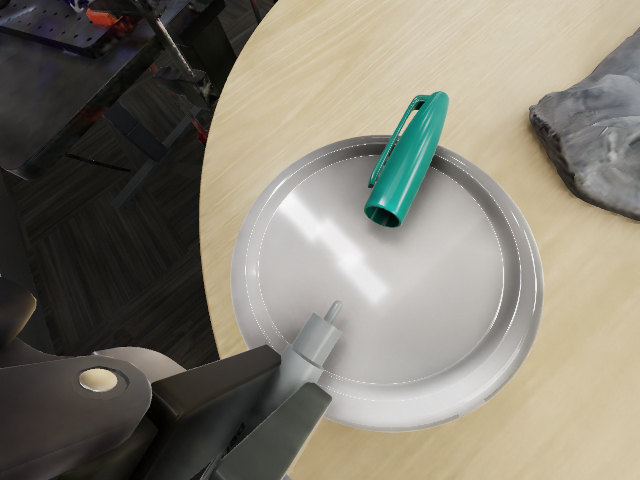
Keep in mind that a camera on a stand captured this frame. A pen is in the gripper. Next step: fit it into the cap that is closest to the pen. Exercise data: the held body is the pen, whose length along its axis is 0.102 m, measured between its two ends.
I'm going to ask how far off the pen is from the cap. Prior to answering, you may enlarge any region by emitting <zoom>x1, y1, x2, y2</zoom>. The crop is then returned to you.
<zoom>220, 120, 550, 450</zoom>
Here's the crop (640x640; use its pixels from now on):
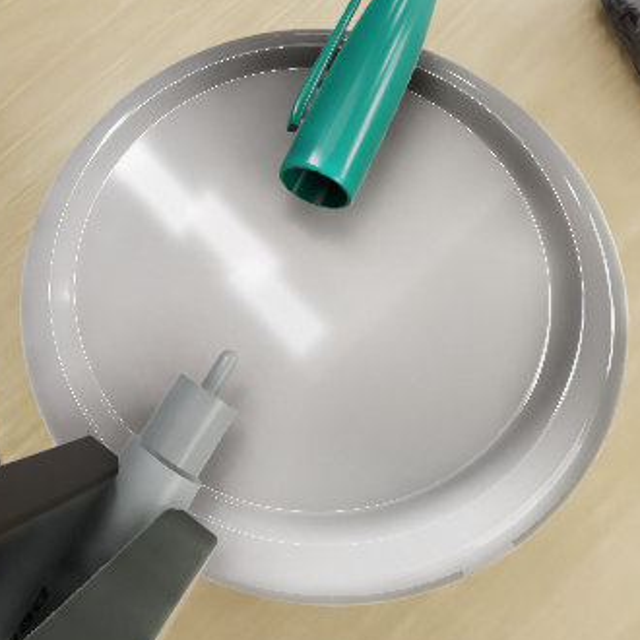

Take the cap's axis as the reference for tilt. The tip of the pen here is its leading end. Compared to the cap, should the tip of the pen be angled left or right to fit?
Left.

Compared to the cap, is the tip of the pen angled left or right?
Right.

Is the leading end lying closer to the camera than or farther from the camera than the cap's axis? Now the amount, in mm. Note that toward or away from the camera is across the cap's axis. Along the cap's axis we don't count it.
0.0 mm

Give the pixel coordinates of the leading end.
(233, 351)

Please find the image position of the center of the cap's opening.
(314, 188)

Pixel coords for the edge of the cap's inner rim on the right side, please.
(346, 202)

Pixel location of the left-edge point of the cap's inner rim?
(282, 173)

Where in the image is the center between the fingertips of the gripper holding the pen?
(112, 551)

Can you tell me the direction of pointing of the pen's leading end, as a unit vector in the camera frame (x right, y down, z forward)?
[0.55, -0.80, 0.23]

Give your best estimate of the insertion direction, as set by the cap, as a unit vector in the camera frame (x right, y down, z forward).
[0.46, -0.85, 0.26]

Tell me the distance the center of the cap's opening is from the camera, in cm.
8.2 cm

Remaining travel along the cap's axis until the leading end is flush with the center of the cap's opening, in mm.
28.2 mm

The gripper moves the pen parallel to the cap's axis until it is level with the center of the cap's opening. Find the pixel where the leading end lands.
(313, 187)

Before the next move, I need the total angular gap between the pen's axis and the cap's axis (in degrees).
6.1°
